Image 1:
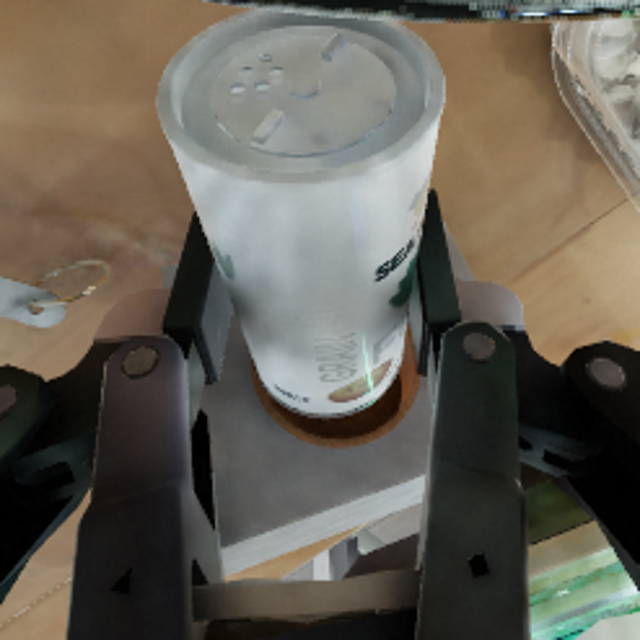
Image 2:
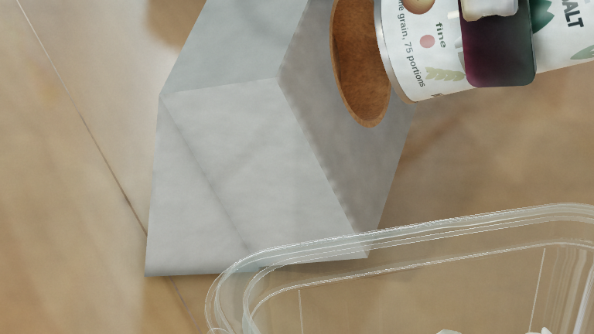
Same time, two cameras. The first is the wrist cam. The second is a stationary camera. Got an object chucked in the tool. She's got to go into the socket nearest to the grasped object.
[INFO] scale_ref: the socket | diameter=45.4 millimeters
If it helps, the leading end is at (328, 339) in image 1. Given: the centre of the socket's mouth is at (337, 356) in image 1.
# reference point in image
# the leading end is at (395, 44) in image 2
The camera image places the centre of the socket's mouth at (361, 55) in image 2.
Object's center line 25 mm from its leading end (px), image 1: (324, 295)
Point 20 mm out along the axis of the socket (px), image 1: (345, 323)
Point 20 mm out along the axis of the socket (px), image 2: (415, 47)
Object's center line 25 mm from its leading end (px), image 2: (465, 27)
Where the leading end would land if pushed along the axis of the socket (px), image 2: (364, 49)
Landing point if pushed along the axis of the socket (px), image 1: (325, 357)
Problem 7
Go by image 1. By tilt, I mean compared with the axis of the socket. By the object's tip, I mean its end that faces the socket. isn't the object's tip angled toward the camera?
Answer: no
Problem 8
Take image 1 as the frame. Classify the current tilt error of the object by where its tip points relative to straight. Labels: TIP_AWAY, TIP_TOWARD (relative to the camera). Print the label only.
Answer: TIP_AWAY
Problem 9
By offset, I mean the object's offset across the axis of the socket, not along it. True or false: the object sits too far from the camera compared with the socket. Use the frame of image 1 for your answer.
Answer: False
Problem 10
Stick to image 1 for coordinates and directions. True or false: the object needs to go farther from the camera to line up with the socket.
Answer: True
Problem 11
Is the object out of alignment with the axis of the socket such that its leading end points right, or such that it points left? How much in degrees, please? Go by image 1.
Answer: 7° right
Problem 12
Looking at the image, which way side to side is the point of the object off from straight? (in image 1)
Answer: Right
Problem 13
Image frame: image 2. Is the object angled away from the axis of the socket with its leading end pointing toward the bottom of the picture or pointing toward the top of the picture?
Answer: Down
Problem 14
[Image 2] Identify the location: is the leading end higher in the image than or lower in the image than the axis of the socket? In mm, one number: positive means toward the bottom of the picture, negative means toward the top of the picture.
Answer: -2
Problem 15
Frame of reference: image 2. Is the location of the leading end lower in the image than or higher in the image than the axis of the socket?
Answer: Higher
